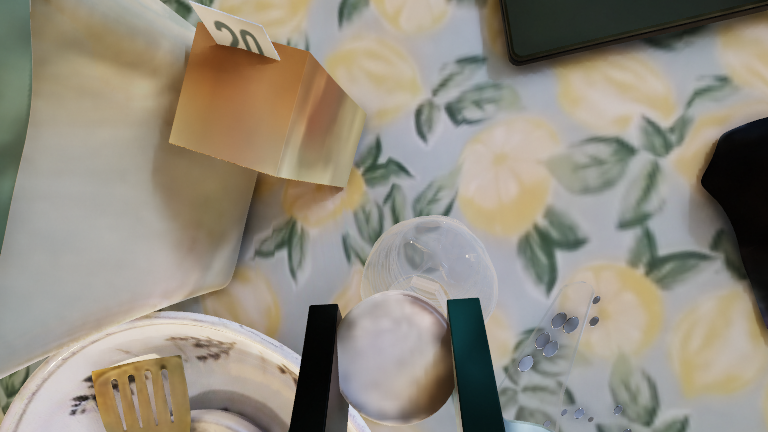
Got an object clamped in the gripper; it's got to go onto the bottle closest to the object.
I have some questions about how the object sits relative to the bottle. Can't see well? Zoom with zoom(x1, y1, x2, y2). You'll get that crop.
zoom(300, 202, 530, 432)
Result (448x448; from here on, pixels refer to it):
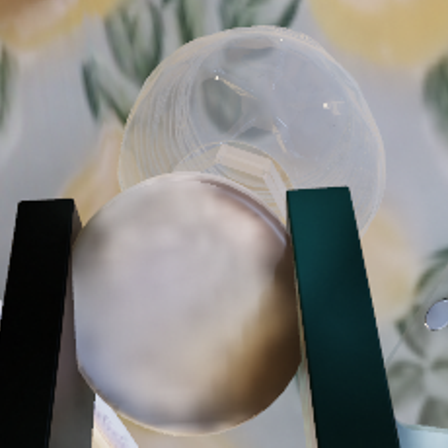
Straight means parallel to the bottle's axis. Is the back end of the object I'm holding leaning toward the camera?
Yes.
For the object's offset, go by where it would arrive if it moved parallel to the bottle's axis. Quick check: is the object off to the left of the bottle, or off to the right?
It's off to the left.
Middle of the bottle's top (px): (224, 224)
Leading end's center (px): (191, 282)
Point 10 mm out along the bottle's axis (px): (218, 242)
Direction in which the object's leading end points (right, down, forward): [0.09, 0.12, 0.99]
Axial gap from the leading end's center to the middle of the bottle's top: 29 mm
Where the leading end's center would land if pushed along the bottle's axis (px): (214, 221)
